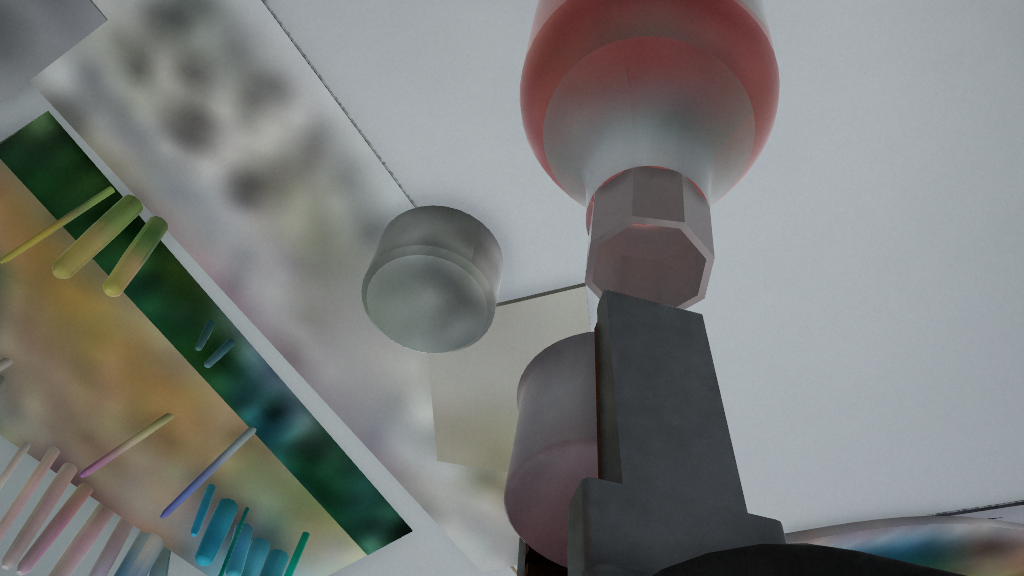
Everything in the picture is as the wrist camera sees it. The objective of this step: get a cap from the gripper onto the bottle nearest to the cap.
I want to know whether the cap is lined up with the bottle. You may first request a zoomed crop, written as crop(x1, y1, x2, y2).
crop(380, 90, 800, 510)
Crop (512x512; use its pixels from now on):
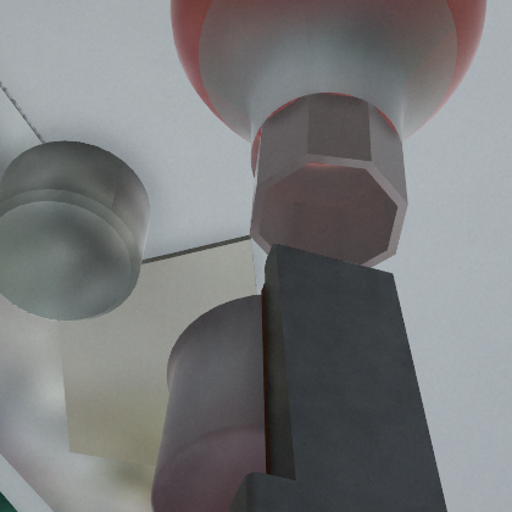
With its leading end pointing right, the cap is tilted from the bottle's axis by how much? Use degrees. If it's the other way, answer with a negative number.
1
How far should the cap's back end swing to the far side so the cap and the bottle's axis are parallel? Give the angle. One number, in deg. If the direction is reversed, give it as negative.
0
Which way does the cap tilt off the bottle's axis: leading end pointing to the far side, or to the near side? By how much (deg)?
0°
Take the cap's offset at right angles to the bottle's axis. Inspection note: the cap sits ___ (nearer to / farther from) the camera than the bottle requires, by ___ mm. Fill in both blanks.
Farther from, 4.2 mm
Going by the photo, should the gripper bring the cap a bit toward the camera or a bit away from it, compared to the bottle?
A bit toward the camera, 4.2 mm.
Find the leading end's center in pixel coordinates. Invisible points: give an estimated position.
[284, 385]
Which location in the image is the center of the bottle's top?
[326, 220]
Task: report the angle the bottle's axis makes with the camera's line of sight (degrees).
35
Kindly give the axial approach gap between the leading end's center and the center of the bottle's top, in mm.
32.4
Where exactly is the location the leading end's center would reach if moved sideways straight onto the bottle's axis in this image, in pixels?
[326, 363]
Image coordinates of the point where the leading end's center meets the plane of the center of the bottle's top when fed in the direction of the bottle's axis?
[291, 241]
